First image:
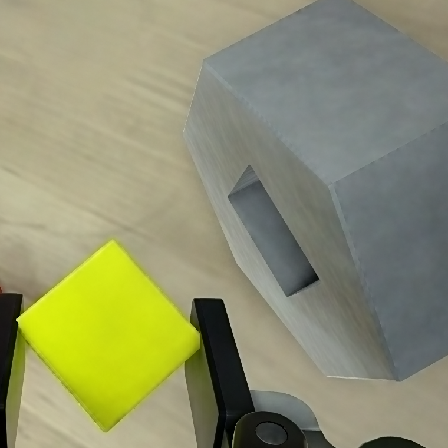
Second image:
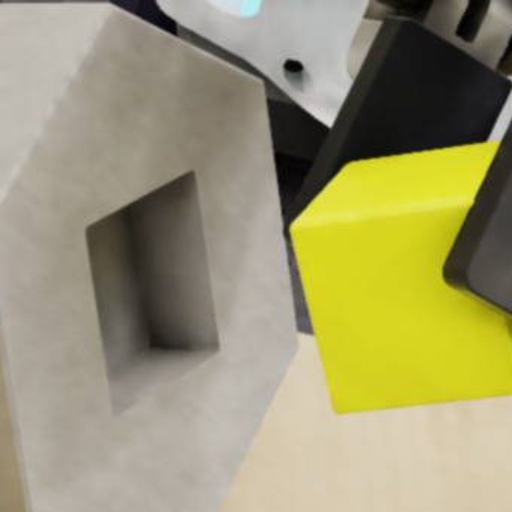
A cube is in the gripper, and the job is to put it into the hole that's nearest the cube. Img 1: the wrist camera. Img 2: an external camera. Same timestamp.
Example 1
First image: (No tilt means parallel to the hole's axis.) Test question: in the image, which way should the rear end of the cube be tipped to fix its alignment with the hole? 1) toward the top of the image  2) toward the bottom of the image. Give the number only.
1

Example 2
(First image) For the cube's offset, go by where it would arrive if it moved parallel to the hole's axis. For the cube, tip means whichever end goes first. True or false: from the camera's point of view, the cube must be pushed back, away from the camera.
True

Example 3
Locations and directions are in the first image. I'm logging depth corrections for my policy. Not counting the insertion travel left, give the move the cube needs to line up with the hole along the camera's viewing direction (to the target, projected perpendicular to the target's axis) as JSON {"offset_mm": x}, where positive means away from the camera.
{"offset_mm": 2.1}

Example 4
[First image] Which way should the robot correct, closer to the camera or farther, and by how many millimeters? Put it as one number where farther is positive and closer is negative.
+2.1 mm

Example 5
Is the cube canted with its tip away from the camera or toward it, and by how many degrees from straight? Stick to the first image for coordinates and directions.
Tip away from the camera, 6°

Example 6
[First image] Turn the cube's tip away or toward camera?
toward

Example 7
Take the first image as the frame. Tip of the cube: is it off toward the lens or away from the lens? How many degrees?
Away from the lens, 6°
